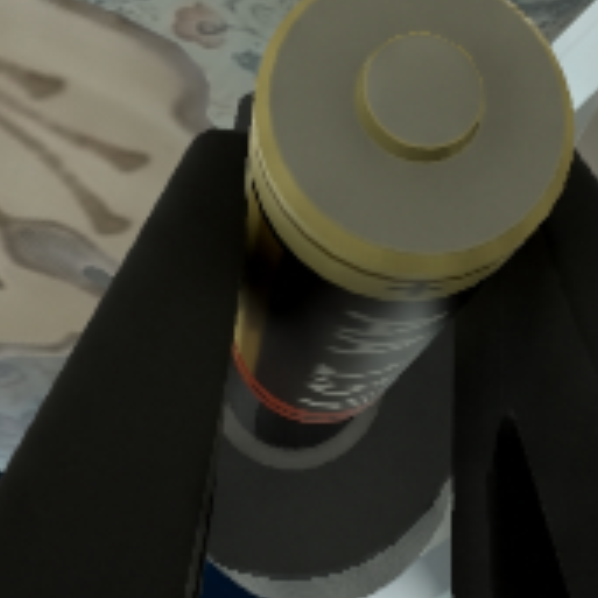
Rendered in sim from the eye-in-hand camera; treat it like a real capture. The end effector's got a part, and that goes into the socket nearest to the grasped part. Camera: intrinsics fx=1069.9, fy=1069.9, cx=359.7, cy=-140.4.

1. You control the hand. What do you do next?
Swing the part's rear end 9° to the left and 4° toward the top of the picture, pivoting on its leading end. Move the part 4 mm to the left and 4 mm toward the top of the picture. Then push it straight in.
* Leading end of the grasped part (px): (317, 326)
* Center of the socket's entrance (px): (296, 367)
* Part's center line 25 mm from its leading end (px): (354, 244)
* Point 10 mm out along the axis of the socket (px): (288, 341)
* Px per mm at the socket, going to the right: 9.6
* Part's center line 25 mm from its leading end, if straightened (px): (294, 213)
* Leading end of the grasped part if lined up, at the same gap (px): (270, 279)
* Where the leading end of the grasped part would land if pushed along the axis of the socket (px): (334, 406)
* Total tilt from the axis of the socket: 10°
